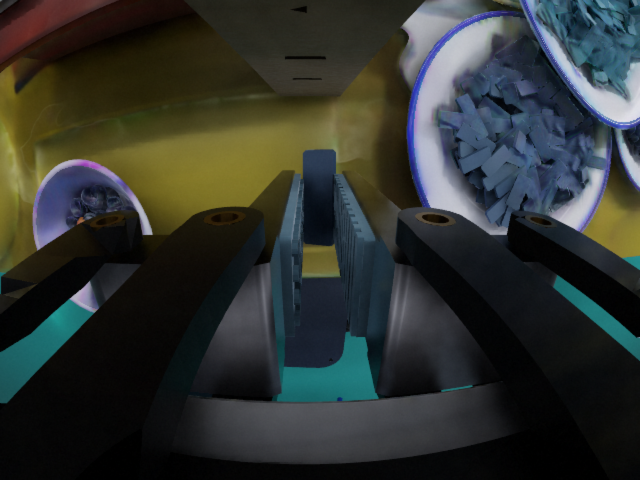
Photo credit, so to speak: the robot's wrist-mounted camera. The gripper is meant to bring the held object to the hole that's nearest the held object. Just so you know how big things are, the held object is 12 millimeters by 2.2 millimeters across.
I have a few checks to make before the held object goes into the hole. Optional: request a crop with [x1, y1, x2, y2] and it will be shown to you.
[170, 0, 430, 260]
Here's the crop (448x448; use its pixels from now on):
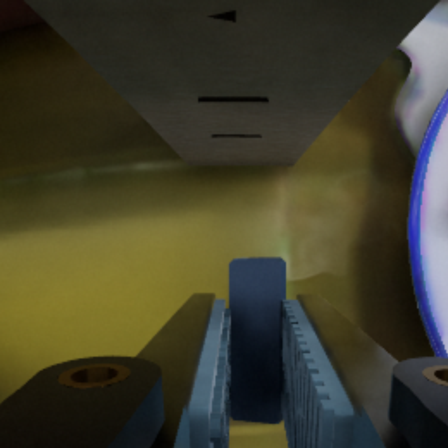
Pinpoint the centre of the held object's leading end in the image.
(256, 257)
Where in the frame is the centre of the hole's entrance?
(233, 99)
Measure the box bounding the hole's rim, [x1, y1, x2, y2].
[197, 96, 269, 102]
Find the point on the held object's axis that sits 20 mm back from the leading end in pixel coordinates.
(255, 354)
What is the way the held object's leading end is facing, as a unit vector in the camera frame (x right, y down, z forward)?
[0.00, -0.98, -0.22]
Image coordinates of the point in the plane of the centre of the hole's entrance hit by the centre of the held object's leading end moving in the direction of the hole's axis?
(258, 99)
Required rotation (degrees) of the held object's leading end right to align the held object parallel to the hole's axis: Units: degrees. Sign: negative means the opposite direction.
0.4
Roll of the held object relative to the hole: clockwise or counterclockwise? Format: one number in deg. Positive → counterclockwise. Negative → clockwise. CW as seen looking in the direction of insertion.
23.4
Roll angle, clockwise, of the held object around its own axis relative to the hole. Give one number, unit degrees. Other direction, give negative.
-23.4
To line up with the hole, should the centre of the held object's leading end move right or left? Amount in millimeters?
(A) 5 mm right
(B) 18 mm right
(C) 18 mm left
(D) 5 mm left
D
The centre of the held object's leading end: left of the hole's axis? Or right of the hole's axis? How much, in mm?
5 mm right
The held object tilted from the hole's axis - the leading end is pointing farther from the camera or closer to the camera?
Farther
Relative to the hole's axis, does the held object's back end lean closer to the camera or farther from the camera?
Closer
